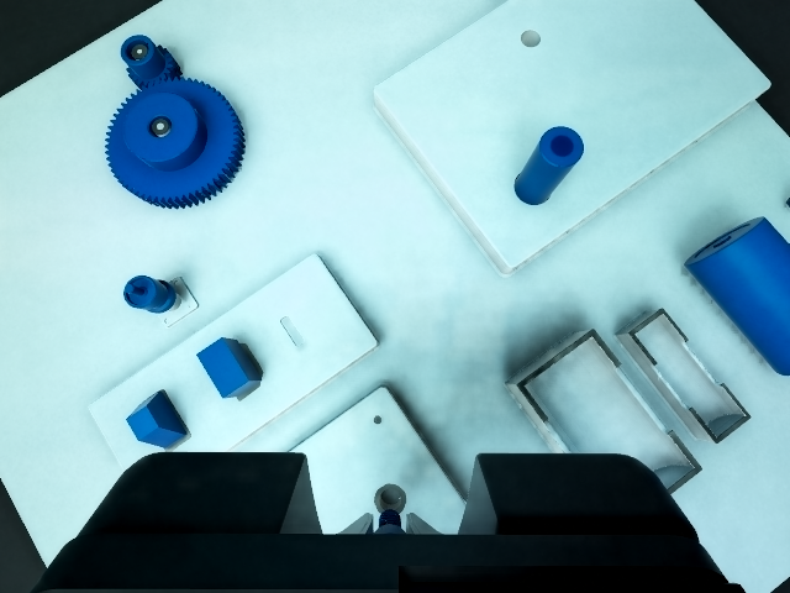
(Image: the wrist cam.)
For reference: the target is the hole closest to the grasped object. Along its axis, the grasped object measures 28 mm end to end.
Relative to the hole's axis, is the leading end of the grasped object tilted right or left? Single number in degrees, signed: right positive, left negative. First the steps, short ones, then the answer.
Leading end at (389, 520)
10 mm back along its center line: (389, 531)
If it were straight, that would be at (389, 529)
The difference has a component of 0.6 px right
At about 2.82 px/mm, that's 0.6 / 2.82 = 0.2 mm
Its tail end leans asin(0.2 / 10) = 1° that way, so its leading end points left
Answer: -1

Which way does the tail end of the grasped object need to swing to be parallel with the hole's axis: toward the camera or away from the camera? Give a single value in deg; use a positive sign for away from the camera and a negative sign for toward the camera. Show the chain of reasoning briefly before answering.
If it were straight, the grasped object would be seen about 17° from end-on
It's seen about 20° from end-on
Its tail end leans 20 - 17 = 3° away from the camera, so its leading end points toward the camera
Answer: -3

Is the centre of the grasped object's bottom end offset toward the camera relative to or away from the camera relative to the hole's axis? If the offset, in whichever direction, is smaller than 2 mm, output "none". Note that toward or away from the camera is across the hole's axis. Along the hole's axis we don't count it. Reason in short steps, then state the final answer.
Leading end at (389, 520), hole at (390, 500)
Gap along the axis ≈ 12.3 mm
Pushed straight in, it lands at (390, 510)
Its miss has a component of 9.9 px away from the camera
Scale that way ≈ 2.63 px/mm
Offset = 9.9 / 2.63 = 3.8 mm
Answer: away

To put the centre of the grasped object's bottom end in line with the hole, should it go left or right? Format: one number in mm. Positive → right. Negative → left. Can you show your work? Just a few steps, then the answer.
Leading end at (389, 520), hole at (390, 500)
Gap along the axis ≈ 12.3 mm
Pushed straight in, it lands at (390, 510)
Its miss has a component of 1.3 px right
Scale that way ≈ 2.47 px/mm
Offset = 1.3 / 2.47 = 0.5 mm
Answer: -0.5
